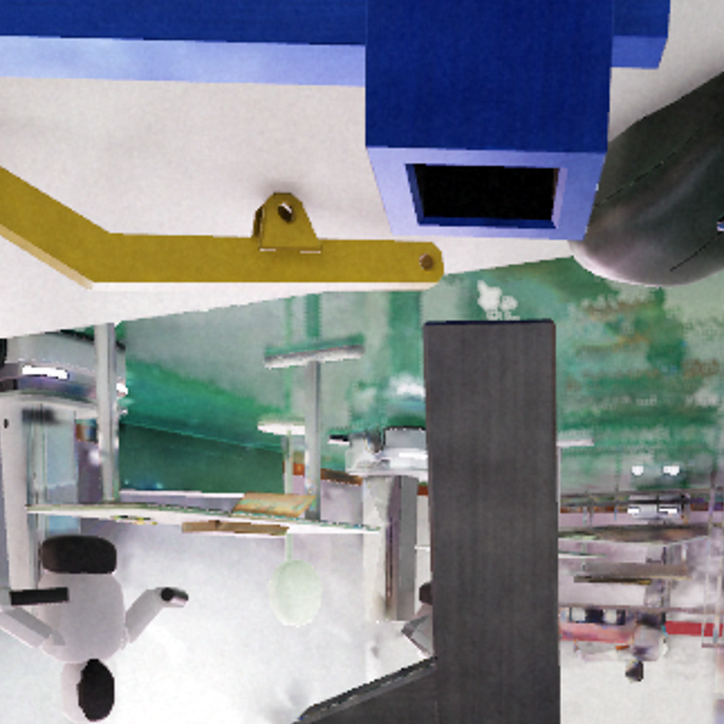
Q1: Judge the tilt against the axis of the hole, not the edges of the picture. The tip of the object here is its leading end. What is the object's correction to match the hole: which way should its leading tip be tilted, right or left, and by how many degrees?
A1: Right, 3.3 degrees
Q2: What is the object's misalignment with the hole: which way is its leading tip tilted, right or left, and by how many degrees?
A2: Left, 3.3 degrees
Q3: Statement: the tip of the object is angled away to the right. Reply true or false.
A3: false
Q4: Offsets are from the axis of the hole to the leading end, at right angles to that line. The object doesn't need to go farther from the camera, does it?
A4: No, it doesn't.
